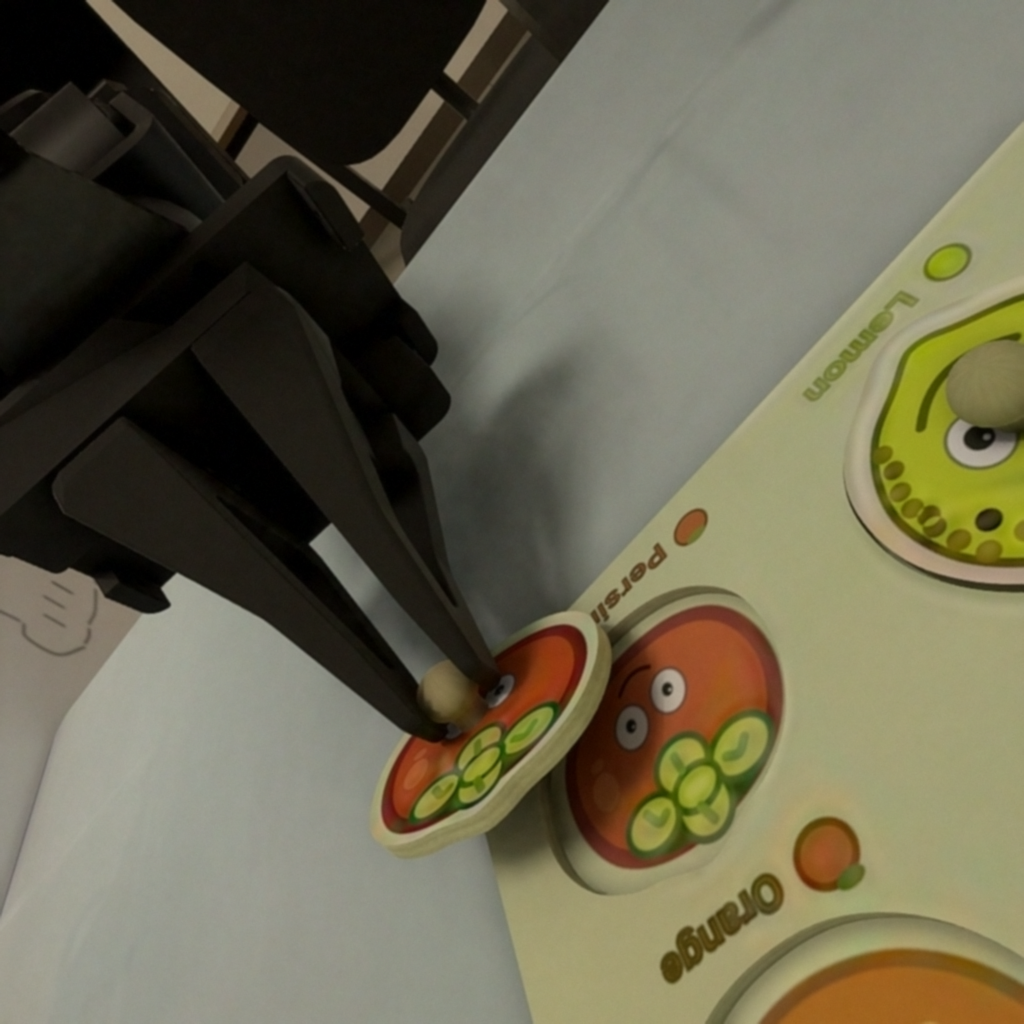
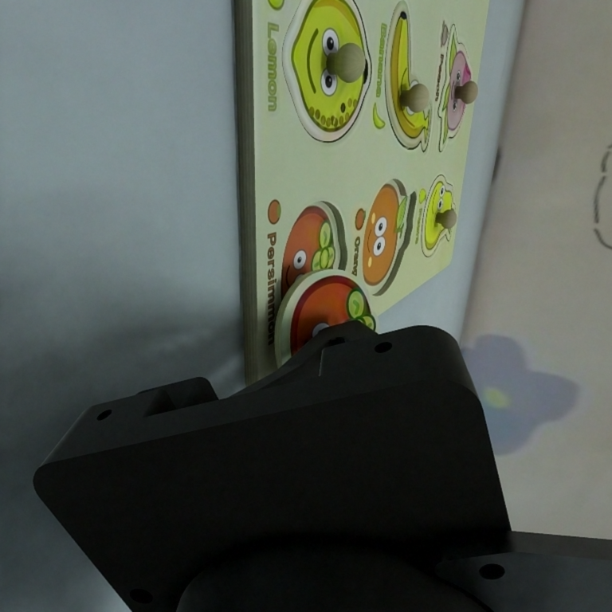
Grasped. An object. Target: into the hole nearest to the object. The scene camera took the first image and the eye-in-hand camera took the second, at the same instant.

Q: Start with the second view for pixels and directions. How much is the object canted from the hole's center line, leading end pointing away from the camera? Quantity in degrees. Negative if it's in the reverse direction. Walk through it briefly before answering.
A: Leading end at (327, 338)
10 mm back along its center line: (344, 343)
If it were straight, that would be at (350, 345)
The difference has a component of 4.3 px nearer to the camera
At about 1.15 px/mm, that's 4.3 / 1.15 = 3.7 mm
Its rear end leans asin(3.7 / 10) = 22° that way, so its leading end points further from the camera
So: 22

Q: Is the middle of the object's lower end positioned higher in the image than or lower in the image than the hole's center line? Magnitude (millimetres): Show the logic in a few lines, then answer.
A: Leading end at (327, 338), hole at (315, 271)
Gap along the axis ≈ 13.5 mm
Pushed straight in, it lands at (297, 328)
Its miss has a component of 60.5 px toward the bottom of the picture
Scale that way ≈ 2.53 px/mm
Offset = 60.5 / 2.53 = 23.9 mm
So: 23.9 mm lower

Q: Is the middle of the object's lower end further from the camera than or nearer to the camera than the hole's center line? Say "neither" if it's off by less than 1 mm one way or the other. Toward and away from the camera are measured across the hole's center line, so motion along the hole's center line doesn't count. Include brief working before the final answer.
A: The second view: leading end at (327, 338), hole at (315, 271)
The first view: leading end at (494, 733), hole at (646, 730)
Let g be the gap along the axis, d the offset away from the second view's camera, and s the offset downward in the second view
s ≈ 23.9 mm
In the second view it looks 9.8 mm out along the axis: 0.86 g + 0.5 d - 0.04 s = 9.8
In the first view it looks 11.7 mm across the axis (down is positive): 0.83 d + 0.56 s = 11.7
Solving: g = 13.7 mm, d = -2.0 mm
So: Nearer

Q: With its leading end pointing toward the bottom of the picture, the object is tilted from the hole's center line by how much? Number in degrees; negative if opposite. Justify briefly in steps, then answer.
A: Leading end at (327, 338)
10 mm back along its center line: (344, 343)
If it were straight, that would be at (350, 345)
The difference has a component of 0.9 px toward the top of the picture
At about 2.74 px/mm, that's 0.9 / 2.74 = 0.3 mm
Its rear end leans asin(0.3 / 10) = 2° that way, so its leading end points toward the bottom of the picture
So: 2
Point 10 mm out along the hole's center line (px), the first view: (606, 711)
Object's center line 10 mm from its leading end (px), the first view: (457, 697)
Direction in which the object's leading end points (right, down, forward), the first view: [0.65, 0.71, 0.26]
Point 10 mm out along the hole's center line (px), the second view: (337, 276)
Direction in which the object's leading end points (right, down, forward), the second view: [-0.59, -0.13, 0.79]
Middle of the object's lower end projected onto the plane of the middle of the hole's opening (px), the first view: (548, 754)
